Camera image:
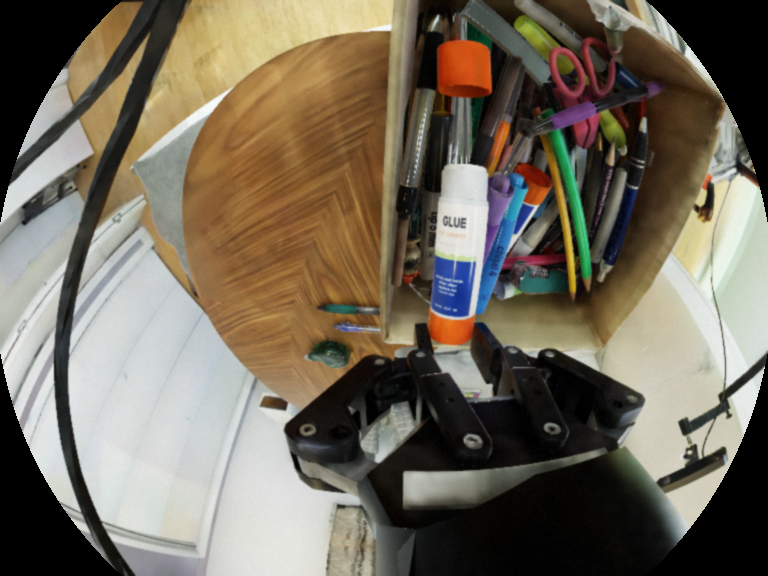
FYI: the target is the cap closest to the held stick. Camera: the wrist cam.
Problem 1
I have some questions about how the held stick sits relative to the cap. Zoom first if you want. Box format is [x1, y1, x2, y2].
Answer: [240, 20, 600, 380]
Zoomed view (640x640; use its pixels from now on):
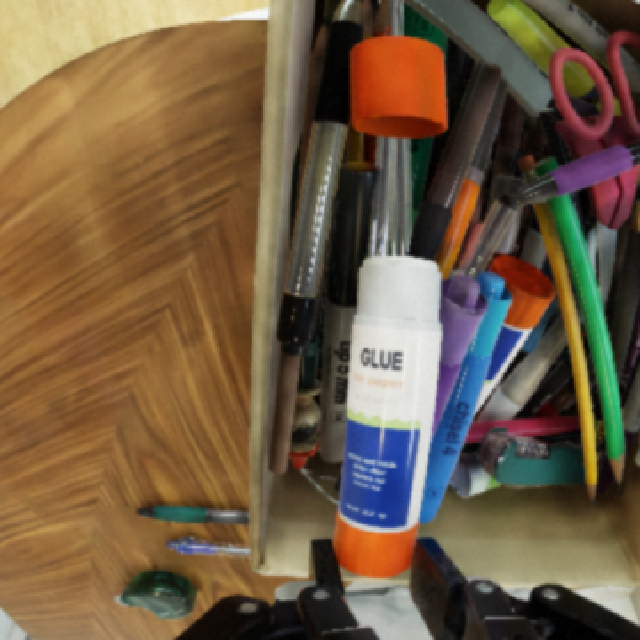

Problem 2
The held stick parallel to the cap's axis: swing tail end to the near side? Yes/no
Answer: no

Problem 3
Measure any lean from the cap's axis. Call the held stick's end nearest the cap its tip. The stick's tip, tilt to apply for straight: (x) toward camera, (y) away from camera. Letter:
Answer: x
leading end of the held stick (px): x=400, y=260
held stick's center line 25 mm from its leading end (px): x=397, y=344
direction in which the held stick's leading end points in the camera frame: [0.01, -0.95, -0.32]
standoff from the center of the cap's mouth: 40.8 mm
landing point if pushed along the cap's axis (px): x=399, y=127
